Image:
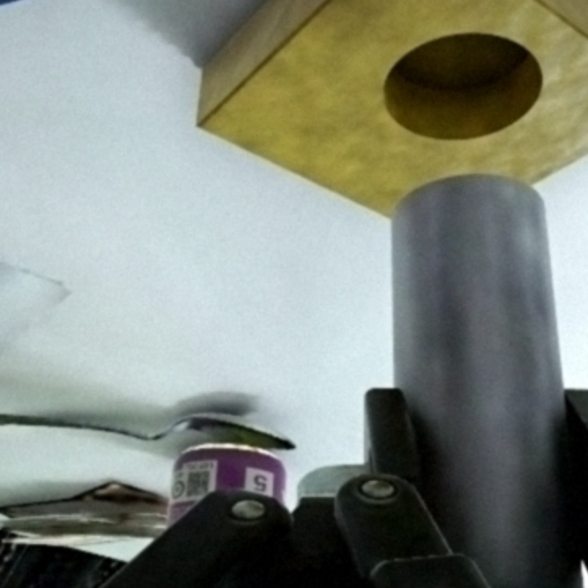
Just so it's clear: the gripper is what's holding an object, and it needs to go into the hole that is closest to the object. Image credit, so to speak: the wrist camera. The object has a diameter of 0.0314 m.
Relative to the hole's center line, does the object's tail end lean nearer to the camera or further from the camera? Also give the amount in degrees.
0°

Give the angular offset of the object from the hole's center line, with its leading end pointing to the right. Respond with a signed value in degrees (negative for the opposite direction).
-1

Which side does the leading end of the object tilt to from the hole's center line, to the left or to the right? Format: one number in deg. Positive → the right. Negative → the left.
-1

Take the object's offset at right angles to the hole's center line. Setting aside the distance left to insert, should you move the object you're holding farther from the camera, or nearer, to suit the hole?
Nearer
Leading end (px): (466, 218)
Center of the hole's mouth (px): (461, 91)
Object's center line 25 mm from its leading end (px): (473, 326)
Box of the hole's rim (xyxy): [382, 33, 542, 139]
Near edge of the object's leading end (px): (464, 174)
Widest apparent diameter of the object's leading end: 155 px
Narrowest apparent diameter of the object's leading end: 81 px
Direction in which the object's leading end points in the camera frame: [0.04, -0.91, 0.41]
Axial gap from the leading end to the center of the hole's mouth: 28.4 mm
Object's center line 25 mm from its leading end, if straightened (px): (471, 326)
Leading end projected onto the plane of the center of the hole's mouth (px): (462, 109)
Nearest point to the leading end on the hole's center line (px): (466, 201)
